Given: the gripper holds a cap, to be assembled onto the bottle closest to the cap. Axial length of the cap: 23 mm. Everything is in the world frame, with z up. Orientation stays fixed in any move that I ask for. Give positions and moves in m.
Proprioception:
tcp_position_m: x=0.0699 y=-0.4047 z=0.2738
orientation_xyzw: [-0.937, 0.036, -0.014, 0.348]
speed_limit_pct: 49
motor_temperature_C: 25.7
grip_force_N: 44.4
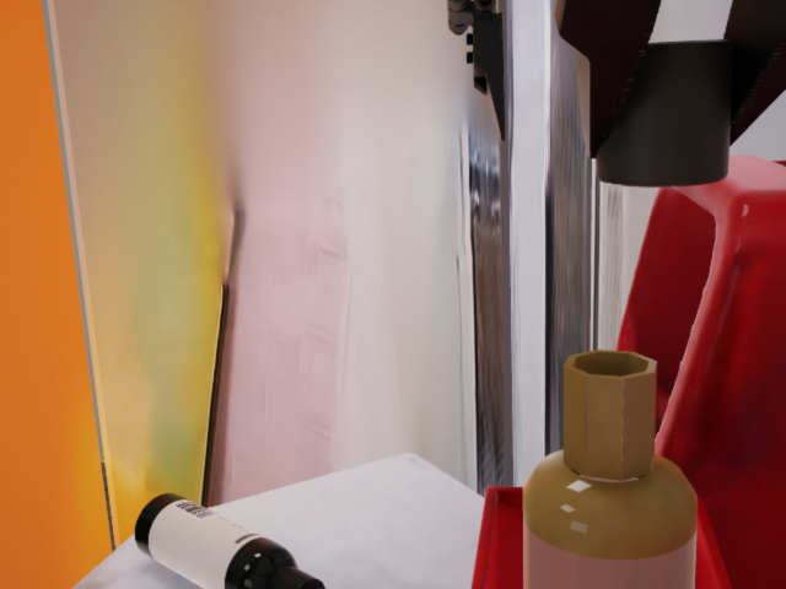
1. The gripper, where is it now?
x=0.0699 y=-0.4047 z=0.2738

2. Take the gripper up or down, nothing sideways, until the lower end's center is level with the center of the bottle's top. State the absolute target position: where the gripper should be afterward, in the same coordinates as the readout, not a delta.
x=0.0699 y=-0.4047 z=0.2391

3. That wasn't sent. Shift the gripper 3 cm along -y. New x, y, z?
x=0.0699 y=-0.4347 z=0.2738
